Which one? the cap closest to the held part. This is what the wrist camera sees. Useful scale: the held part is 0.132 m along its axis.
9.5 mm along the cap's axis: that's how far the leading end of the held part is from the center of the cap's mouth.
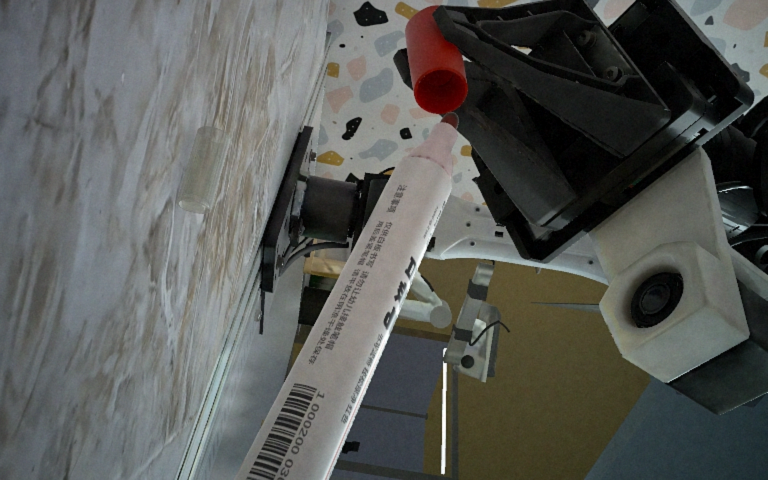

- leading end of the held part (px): (453, 114)
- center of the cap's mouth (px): (440, 91)
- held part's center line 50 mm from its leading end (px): (391, 247)
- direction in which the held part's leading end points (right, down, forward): [0.35, -0.74, 0.57]
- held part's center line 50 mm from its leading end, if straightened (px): (474, 238)
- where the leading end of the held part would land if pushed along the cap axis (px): (450, 96)

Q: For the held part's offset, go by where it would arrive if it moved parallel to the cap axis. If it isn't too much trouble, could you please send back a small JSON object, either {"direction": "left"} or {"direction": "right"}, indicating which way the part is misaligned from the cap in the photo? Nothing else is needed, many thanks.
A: {"direction": "right"}

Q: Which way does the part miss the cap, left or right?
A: right

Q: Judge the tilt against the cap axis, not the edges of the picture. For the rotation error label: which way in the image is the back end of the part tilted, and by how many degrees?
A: Left, 23°

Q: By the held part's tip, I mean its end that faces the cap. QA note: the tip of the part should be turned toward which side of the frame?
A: Left

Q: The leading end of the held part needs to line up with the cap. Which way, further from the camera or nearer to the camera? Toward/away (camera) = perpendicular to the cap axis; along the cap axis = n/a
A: nearer

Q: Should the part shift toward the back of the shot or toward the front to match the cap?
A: Toward the front

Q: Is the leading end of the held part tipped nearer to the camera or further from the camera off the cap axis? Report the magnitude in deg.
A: nearer, 4 deg
